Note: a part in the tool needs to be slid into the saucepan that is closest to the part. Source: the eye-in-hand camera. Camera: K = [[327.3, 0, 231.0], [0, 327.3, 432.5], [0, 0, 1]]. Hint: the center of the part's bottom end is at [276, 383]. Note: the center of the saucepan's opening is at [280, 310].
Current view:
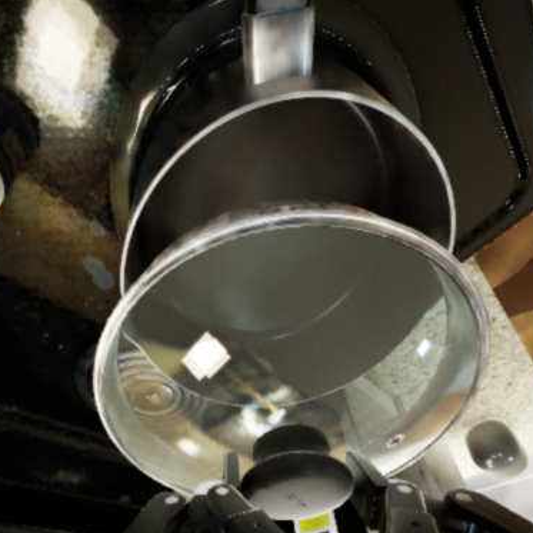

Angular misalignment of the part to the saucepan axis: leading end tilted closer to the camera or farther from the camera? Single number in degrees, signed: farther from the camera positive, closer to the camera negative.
8

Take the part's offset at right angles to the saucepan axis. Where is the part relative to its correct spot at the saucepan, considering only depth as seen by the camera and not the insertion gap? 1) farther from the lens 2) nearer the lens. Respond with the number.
1

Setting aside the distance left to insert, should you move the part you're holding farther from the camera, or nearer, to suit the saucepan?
Nearer

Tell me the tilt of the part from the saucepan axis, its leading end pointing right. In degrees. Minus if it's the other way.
1
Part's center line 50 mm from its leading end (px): [286, 445]
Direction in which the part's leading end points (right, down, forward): [-0.01, -0.76, 0.65]
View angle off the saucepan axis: 38°
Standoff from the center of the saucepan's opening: 45.7 mm
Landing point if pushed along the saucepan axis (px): [267, 335]
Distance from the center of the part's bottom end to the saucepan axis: 21.1 mm
